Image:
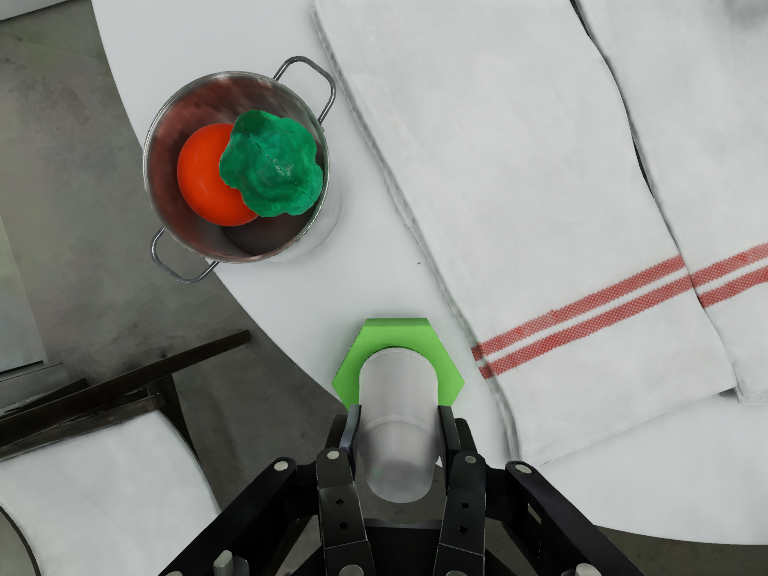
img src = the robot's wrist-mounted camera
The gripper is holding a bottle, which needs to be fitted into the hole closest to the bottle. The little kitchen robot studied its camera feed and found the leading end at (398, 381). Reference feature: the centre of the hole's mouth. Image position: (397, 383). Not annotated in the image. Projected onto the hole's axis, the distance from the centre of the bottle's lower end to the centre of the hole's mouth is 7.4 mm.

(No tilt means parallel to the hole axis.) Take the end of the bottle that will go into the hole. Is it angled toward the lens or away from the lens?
Toward the lens
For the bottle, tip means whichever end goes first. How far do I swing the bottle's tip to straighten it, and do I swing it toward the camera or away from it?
15°, away from the camera
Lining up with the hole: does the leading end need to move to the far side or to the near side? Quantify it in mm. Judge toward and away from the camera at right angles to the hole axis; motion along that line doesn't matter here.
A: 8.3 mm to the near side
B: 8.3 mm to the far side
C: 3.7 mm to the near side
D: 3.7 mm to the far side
D
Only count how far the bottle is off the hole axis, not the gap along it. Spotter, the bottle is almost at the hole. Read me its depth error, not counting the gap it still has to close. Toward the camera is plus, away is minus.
+3.7 mm
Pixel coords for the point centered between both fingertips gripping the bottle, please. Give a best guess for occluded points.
(399, 417)
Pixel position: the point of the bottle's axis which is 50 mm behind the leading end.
(399, 441)
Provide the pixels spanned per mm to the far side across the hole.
1.6
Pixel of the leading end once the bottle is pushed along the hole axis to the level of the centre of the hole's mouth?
(398, 377)
